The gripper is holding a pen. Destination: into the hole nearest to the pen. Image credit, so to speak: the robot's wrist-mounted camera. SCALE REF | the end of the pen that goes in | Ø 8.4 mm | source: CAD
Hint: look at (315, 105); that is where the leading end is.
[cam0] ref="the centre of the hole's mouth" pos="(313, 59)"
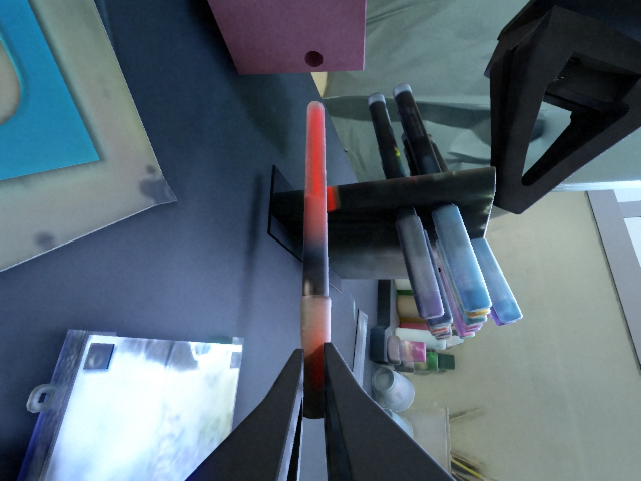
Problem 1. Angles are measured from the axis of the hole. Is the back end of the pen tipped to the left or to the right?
right
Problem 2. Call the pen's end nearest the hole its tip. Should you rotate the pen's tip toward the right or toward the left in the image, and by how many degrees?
Toward the right, 4.0°
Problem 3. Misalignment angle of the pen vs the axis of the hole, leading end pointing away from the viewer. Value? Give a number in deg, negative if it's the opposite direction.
1.0
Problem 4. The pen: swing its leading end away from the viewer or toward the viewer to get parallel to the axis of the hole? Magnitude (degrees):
1.0 deg toward
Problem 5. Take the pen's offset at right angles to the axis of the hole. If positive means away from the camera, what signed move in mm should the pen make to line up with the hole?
+2.8 mm
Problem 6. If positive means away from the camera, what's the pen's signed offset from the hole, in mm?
-2.8 mm
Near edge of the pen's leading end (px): (316, 99)
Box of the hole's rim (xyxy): [304, 51, 323, 67]
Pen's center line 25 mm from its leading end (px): (315, 151)
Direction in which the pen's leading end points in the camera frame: [0.00, -0.95, 0.32]
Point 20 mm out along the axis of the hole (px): (310, 90)
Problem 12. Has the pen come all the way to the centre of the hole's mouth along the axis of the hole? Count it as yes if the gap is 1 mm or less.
No
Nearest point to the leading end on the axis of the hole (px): (309, 108)
